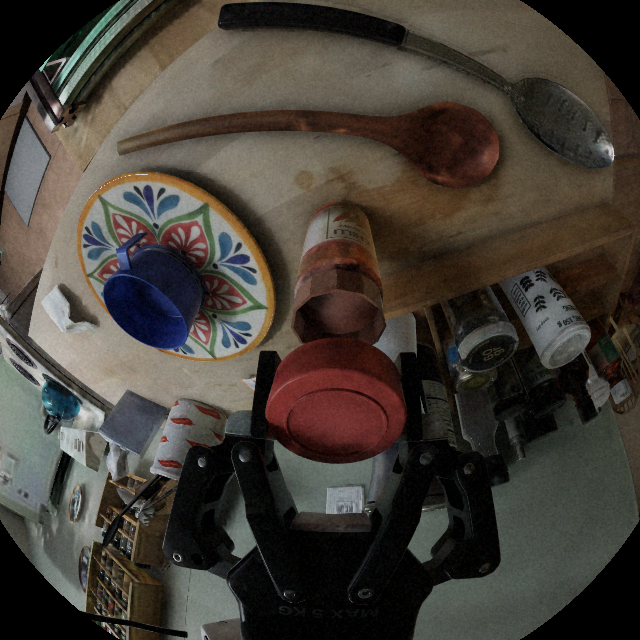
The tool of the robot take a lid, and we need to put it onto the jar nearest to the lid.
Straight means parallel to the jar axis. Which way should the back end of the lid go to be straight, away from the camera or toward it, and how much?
Away from the camera, 20 degrees.
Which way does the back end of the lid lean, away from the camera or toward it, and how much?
Toward the camera, 20 degrees.
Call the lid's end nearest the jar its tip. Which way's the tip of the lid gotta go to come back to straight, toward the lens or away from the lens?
Toward
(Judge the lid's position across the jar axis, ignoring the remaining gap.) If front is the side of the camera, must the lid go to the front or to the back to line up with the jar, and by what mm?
To the front, 2.5 mm.
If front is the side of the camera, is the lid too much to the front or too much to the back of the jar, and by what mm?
Too much to the back, 2.5 mm.
